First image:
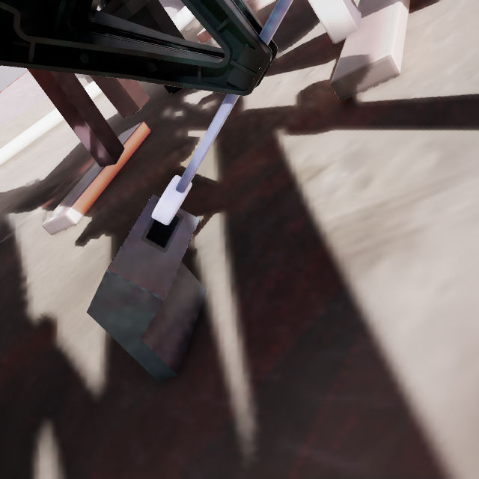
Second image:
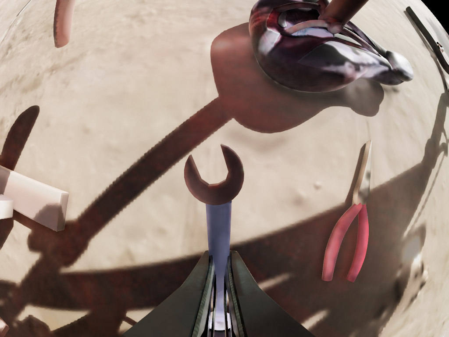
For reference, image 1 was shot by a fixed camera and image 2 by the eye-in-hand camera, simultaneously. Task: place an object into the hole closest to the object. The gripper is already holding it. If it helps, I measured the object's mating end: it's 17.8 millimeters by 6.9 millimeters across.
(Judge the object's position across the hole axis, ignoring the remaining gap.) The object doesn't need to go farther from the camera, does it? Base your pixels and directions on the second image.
Yes, it does.
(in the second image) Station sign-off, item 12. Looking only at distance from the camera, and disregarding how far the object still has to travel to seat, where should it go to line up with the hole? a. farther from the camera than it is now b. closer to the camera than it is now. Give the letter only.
a
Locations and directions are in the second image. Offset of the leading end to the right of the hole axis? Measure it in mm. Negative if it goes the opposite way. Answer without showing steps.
0.4
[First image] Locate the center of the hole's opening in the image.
[163, 227]
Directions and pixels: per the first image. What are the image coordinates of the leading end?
[161, 218]
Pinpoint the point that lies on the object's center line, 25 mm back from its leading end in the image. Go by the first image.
[191, 165]
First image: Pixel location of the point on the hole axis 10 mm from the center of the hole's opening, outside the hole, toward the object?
[172, 208]
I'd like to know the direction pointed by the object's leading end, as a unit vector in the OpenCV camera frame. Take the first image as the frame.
[-0.48, 0.70, 0.53]
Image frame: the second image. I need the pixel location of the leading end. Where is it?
[219, 326]
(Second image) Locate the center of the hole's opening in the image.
[218, 326]
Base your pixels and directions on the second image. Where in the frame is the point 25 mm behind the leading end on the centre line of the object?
[218, 309]
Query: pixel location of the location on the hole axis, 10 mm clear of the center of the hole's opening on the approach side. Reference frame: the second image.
[220, 320]
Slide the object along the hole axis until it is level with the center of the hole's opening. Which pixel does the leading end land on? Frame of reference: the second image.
[218, 328]
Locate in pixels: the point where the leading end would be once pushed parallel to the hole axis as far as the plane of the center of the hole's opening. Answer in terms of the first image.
[158, 224]
